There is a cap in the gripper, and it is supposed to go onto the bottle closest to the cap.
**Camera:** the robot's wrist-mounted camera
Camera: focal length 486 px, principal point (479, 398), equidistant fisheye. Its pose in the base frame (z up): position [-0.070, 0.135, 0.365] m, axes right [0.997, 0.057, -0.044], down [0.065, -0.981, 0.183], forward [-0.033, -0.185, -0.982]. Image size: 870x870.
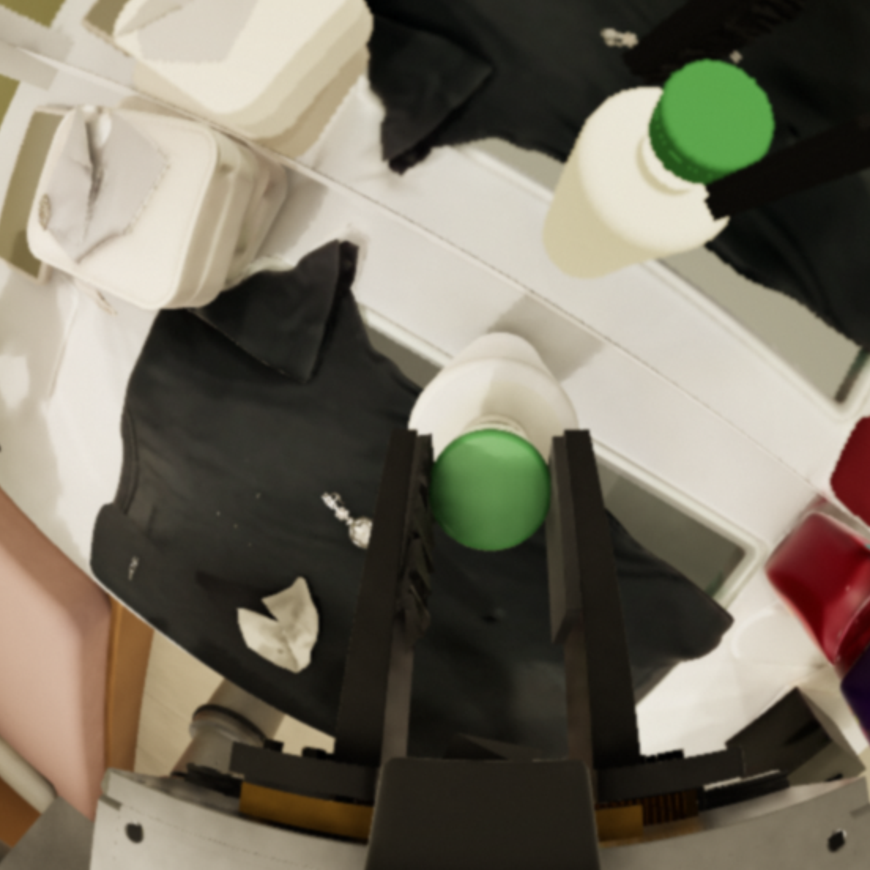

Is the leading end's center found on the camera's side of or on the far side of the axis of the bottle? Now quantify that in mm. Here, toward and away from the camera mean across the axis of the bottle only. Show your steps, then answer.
Leading end at (491, 475), bottle at (493, 457)
Gap along the axis ≈ 18.8 mm
Pushed straight on, it lands at (492, 457)
Its miss has a component of 0.4 px towards the camera
Scale that way ≈ 2.79 px/mm
Offset = 0.4 / 2.79 = 0.1 mm
So: camera's side, 0.1 mm
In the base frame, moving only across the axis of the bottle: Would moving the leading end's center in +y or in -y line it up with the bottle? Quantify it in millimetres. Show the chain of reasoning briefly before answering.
Move right ≈ 0.4 mm, along [1.00, 0.01, 0.00]
Move away from the camera ≈ 0.2 mm, along [0.01, -1.00, 0.00]
y: 0.4 × 0.01 + 0.2 × -1.0 = -0.2 mm
So: -y, 0.2 mm
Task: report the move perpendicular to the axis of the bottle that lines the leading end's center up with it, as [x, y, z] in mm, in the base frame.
[0.4, -0.2, 0.0]
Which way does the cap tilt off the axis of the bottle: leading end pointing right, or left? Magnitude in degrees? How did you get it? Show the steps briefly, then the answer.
Leading end at (491, 475)
20 mm back along its center line: (490, 488)
If it were straight, that would be at (489, 501)
The difference has a component of 0.1 px right
At about 3.79 px/mm, that's 0.1 / 3.79 = 0.0 mm
Its tail end leans asin(0.0 / 20) = 0° that way
So: 0°
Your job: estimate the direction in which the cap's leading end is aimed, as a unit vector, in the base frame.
[0.00, -0.18, -0.98]
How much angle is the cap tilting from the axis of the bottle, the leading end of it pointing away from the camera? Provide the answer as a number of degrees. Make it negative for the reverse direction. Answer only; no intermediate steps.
+10
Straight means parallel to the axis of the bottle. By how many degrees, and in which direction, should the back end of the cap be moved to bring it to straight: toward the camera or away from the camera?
10°, away from the camera
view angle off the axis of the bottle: 18°
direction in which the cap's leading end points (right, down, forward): [0.03, -0.01, 1.00]
